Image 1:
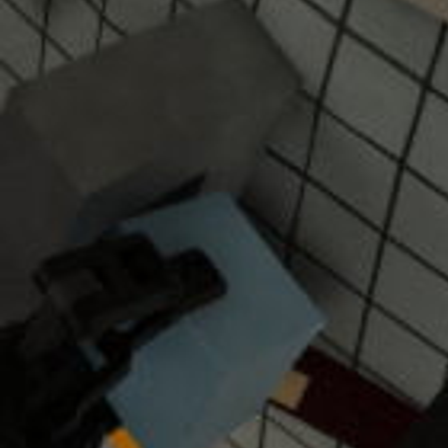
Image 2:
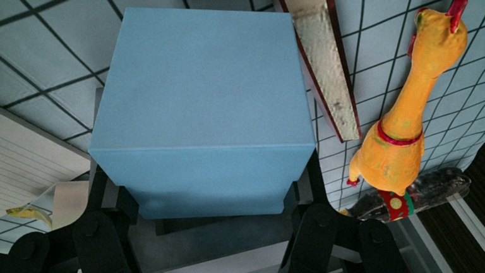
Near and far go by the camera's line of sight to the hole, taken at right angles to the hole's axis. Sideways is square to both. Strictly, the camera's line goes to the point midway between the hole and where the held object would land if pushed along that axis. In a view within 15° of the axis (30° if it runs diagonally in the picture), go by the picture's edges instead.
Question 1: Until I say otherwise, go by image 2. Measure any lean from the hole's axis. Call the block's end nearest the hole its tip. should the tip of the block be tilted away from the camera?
no

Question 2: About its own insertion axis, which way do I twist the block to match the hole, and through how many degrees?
Counterclockwise, through 11 degrees.

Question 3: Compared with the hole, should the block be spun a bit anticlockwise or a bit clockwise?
anticlockwise
